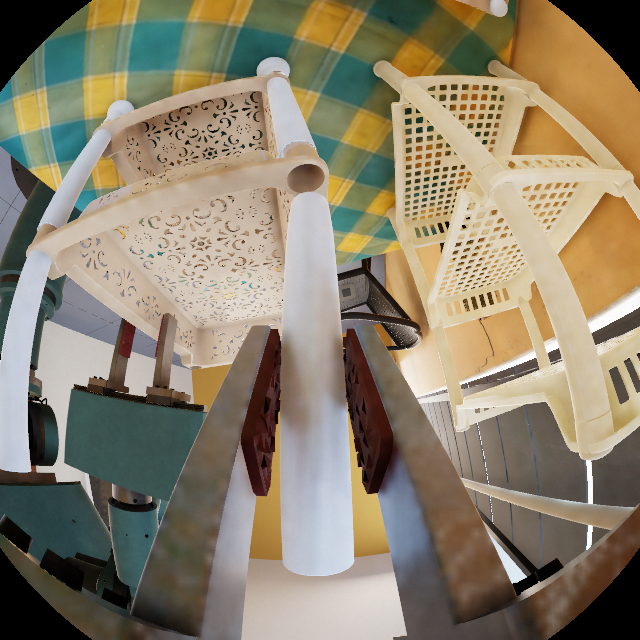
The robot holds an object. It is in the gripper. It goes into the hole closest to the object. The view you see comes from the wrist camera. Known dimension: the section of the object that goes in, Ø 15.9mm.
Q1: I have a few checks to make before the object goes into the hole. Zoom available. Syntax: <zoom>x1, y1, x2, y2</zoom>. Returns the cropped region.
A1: <zoom>160, 120, 410, 370</zoom>
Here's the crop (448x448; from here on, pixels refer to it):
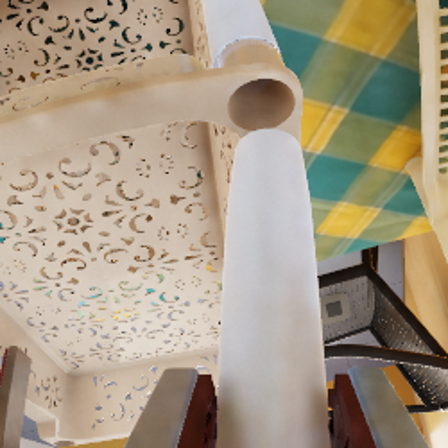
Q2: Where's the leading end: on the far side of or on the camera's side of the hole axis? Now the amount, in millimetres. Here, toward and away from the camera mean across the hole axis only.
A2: 4 mm to the far side
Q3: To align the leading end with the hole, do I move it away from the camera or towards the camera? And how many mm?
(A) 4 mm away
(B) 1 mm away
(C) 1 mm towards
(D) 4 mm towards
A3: D
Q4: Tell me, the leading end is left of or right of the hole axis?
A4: left
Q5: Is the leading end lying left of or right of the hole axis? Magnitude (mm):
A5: 1 mm left
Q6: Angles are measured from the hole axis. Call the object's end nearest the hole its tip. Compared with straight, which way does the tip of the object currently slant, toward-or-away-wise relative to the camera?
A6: Away from the camera
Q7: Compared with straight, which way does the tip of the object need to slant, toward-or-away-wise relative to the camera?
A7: Toward the camera
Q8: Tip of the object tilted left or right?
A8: Right
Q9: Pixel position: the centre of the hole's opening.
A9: (261, 105)
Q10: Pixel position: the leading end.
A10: (268, 153)
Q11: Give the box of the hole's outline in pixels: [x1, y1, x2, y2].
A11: [226, 78, 295, 130]
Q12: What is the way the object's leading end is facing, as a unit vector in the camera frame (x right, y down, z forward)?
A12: [-0.03, -0.89, 0.45]
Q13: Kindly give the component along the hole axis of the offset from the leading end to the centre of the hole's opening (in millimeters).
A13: 13
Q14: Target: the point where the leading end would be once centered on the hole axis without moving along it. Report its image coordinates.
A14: (270, 141)
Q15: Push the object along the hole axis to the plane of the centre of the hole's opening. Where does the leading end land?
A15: (259, 118)
